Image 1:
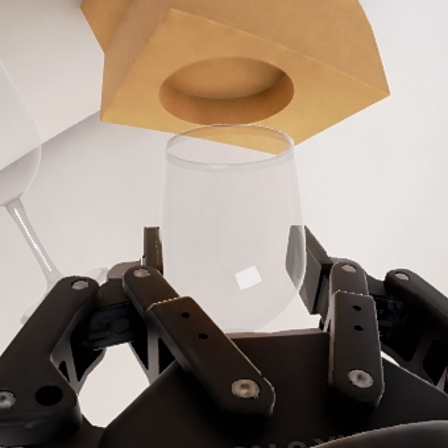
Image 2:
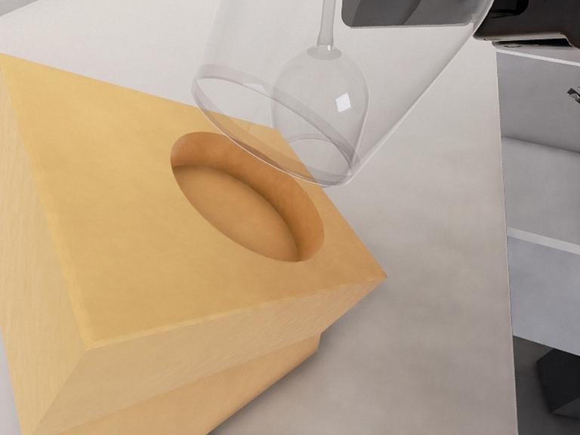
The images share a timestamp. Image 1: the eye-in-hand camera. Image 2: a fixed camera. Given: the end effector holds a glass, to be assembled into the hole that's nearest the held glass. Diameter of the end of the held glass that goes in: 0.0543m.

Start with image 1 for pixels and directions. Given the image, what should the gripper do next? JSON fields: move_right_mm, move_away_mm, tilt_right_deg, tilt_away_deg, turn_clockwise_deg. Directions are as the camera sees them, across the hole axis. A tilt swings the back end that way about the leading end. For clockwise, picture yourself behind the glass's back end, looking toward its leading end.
{"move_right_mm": 0.4, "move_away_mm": -5.8, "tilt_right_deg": 1, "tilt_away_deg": -6, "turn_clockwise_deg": 0}
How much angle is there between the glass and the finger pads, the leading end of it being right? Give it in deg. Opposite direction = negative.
0
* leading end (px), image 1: x=229, y=146
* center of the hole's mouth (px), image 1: x=226, y=96
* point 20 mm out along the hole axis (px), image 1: x=229, y=139
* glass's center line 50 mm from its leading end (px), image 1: x=232, y=271
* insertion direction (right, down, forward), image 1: [-0.01, -0.99, 0.16]
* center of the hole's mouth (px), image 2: x=254, y=191
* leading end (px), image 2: x=276, y=129
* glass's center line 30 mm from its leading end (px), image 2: x=334, y=29
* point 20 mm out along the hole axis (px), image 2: x=291, y=143
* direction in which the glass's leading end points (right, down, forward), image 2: [-0.50, 0.73, 0.47]
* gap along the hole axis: 20.2 mm
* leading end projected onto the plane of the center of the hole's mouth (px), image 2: x=240, y=178
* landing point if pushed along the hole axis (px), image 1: x=226, y=103
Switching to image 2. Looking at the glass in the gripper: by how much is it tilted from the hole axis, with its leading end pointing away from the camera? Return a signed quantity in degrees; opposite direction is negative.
-1
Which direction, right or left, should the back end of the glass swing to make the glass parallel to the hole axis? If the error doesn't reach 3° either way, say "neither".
right
